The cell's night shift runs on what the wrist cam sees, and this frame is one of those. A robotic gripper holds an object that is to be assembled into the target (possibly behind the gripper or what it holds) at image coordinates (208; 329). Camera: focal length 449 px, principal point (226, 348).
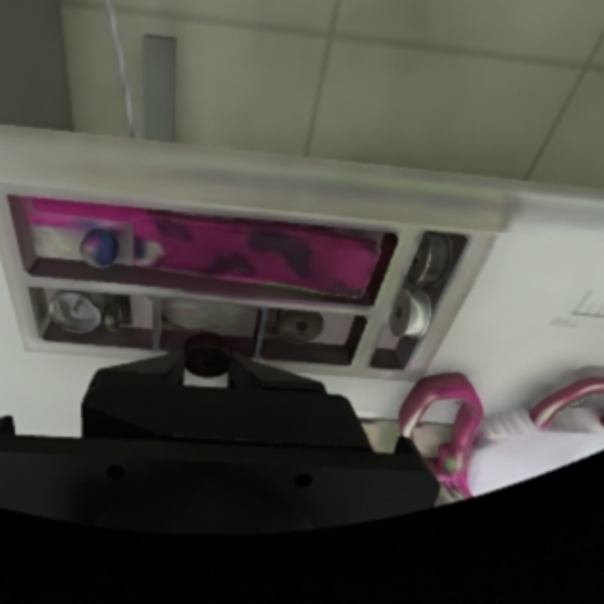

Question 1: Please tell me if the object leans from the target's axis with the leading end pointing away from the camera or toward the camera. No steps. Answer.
toward

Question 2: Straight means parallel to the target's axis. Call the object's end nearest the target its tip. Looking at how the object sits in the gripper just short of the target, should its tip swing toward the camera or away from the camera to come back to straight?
Its tip should swing 6° away from the camera.

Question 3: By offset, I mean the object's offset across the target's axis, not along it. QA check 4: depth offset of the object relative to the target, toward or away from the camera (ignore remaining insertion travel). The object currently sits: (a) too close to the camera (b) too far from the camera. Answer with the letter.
b

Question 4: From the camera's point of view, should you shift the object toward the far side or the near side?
The near side
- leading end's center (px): (208, 348)
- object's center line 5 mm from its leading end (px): (207, 357)
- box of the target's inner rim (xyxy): [156, 297, 263, 358]
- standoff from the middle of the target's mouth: 3.6 mm
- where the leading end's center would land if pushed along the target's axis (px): (208, 343)
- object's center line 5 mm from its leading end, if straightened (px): (207, 356)
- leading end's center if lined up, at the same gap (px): (207, 334)
